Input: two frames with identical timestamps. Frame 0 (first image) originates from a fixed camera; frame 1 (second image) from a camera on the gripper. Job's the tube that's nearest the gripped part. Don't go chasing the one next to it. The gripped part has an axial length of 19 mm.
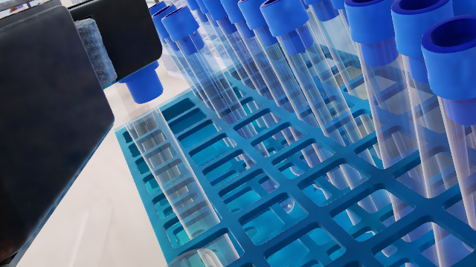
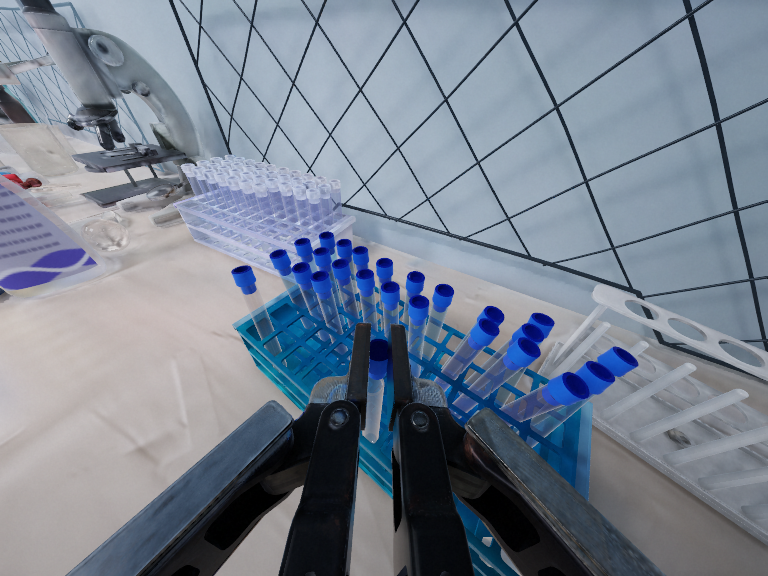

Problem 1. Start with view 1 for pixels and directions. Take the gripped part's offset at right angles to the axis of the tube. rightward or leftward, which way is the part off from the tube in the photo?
rightward
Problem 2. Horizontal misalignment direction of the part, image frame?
right
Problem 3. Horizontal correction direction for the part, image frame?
left
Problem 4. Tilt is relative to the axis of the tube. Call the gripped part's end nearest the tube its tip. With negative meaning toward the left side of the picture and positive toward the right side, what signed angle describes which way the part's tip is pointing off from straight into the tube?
-4°
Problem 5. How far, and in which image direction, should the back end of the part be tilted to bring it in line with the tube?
4° to the left
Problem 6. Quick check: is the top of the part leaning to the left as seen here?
No.
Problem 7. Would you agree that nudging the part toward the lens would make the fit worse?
No
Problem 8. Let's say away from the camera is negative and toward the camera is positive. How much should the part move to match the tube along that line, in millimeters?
+1.5 mm
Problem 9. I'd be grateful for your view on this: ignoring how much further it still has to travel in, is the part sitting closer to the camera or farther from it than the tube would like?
farther
